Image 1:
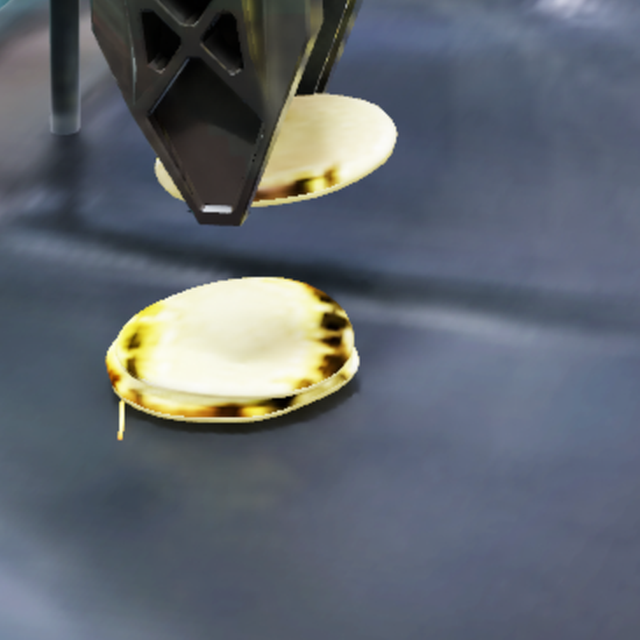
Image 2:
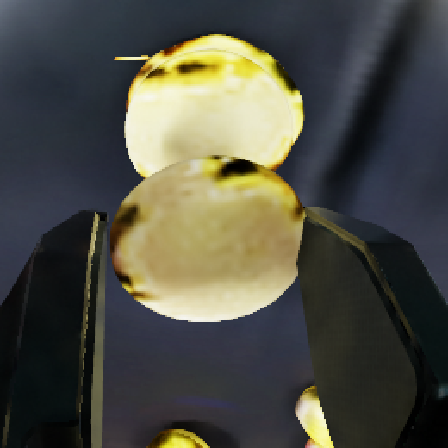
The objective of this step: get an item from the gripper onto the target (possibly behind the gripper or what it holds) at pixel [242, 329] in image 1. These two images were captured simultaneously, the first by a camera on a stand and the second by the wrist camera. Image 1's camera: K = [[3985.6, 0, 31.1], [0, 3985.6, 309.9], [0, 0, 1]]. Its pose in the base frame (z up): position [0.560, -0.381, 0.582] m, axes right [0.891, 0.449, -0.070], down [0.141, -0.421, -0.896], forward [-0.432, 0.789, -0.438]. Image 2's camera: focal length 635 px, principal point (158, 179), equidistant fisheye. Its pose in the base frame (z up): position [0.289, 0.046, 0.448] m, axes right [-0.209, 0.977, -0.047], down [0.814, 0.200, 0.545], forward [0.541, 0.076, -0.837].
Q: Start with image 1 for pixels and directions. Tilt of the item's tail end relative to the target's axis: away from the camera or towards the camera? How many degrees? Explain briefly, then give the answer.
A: Leading end at (277, 161)
10 mm back along its center line: (265, 93)
If it were straight, that would be at (274, 93)
The difference has a component of 0.5 px away from the camera
At about 2.94 px/mm, that's 0.5 / 2.94 = 0.2 mm
Its tail end leans asin(0.2 / 10) = 1° that way, so its leading end points towards the camera
So: Away, 1 deg

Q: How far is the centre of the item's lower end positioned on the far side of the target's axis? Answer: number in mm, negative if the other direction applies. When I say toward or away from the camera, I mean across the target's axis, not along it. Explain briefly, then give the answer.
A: Image 1: leading end at (277, 161), target at (242, 329)
Image 2: leading end at (211, 239), target at (209, 136)
Let g be the gap along the axis, d the offset away from image 1's camera, and s the offset to the right in image 1
s ≈ 6.0 mm
In image 1 it looks 22.2 mm out along the axis: 0.9 g + 0.45 d = 22.2
In image 2 it looks -0.4 mm across the axis (right is positive): 0.99 d + 0.15 s = -0.4
Solving: g = 25.3 mm, d = -1.3 mm
So: -1.3

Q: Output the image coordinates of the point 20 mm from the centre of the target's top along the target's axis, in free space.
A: (235, 197)

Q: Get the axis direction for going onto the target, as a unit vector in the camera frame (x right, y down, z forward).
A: [0.07, 0.90, 0.44]

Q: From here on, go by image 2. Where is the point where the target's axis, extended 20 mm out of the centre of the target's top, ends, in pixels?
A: (211, 192)

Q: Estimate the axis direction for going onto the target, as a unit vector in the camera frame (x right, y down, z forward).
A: [0.05, -0.54, 0.84]

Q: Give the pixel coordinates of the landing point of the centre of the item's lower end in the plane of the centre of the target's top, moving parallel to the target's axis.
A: (208, 162)

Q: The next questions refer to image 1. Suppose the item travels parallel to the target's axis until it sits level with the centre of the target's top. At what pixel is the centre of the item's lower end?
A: (285, 330)
